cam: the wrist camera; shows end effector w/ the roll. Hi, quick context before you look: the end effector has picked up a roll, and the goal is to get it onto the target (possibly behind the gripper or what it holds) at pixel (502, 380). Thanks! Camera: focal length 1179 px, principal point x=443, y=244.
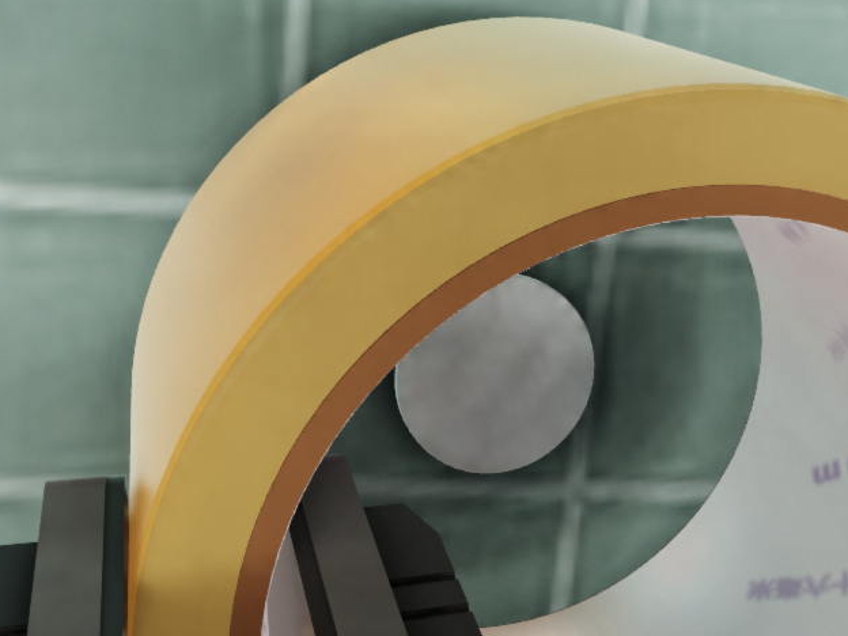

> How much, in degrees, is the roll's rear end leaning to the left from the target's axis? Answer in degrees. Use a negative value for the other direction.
1
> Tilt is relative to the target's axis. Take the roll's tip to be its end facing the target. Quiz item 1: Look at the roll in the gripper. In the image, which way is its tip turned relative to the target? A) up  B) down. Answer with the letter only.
A
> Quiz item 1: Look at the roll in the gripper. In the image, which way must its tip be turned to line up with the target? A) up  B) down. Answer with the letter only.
B
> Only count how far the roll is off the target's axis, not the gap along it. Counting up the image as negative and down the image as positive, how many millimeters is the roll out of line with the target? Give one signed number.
-2.2 mm
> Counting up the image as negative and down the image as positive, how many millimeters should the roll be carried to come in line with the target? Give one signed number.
+2.2 mm
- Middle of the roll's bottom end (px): x=504, y=381
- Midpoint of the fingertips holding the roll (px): x=205, y=599
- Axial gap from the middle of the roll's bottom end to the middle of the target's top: 7.1 mm
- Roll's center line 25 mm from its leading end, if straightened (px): x=573, y=449
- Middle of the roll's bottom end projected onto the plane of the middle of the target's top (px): x=488, y=365
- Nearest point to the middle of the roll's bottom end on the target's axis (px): x=519, y=396
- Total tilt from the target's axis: 5°
